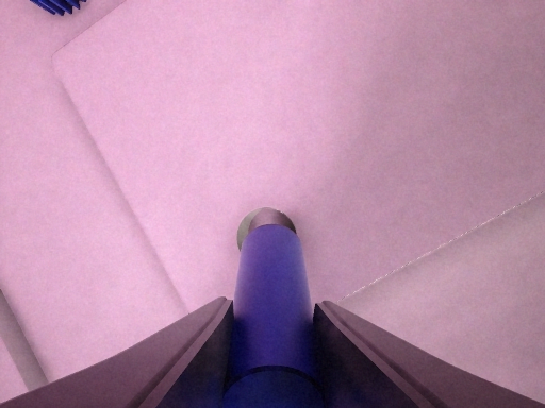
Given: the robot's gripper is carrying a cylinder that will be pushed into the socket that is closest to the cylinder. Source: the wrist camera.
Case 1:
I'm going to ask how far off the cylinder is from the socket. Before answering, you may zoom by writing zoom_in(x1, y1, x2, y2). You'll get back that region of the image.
zoom_in(90, 118, 380, 408)
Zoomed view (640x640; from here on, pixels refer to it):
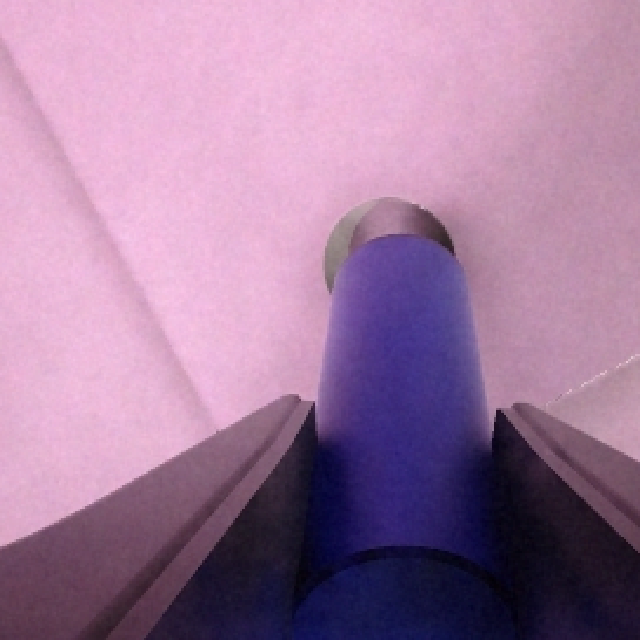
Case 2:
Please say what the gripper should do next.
Swing the cylinder's back end 10° to the left and 20° toward the top of the picture, pivoting on its leading end. Move the cylinder 2.8 mm to the left and 2.5 mm toward the top of the picture. Then guide it straight in.
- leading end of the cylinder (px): (401, 293)
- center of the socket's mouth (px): (389, 265)
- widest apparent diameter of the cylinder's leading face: 136 px
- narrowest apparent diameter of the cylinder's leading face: 120 px
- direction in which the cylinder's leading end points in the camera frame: [-0.01, -0.36, 0.93]
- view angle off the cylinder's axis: 28°
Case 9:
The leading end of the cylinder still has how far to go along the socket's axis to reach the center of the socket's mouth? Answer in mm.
Unclear from nearly end-on: roughly 0 to 12 mm. A look from the side would help.
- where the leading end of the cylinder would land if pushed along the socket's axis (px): (411, 285)
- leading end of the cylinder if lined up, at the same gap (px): (377, 271)
